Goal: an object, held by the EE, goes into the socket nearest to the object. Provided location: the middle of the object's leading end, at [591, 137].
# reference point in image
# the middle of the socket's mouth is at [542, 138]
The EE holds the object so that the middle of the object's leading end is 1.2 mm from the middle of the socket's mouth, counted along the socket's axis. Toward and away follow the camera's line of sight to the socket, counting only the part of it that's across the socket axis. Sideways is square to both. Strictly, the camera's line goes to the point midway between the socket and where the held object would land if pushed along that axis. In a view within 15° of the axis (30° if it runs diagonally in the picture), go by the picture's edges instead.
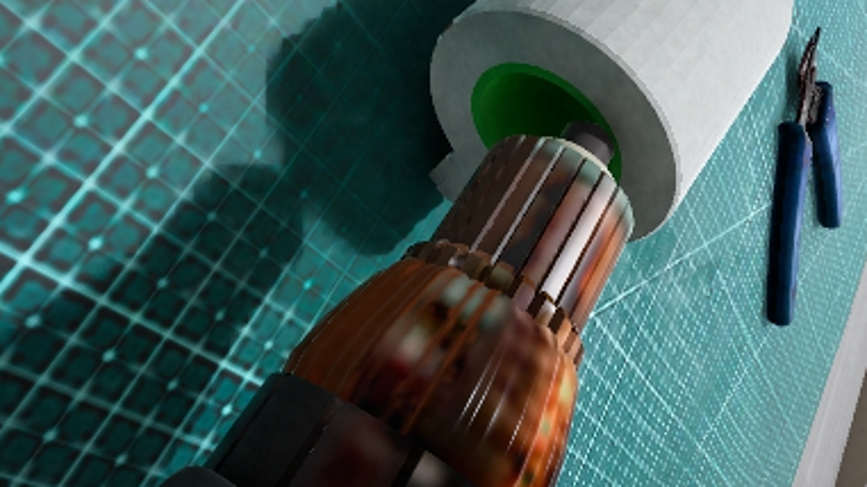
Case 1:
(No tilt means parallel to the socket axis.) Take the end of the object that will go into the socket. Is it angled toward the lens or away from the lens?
Toward the lens
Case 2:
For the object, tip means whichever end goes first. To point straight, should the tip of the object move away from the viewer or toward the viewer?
away
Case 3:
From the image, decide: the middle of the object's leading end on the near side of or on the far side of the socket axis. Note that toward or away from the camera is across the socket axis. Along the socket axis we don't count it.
Near side
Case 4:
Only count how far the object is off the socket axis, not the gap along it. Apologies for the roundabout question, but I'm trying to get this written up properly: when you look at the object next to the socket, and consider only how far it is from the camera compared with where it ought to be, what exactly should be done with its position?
Move it farther from the camera
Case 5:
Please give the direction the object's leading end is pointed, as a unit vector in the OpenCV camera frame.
[0.49, -0.73, 0.48]
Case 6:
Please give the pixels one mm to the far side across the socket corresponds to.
4.6
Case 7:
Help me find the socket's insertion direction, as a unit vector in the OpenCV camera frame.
[0.57, -0.61, 0.55]
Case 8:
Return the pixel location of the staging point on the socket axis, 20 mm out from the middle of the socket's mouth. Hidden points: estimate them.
[453, 236]
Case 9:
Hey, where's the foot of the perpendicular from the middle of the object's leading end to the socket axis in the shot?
[537, 143]
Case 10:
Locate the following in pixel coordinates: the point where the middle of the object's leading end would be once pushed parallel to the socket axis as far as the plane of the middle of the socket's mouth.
[595, 132]
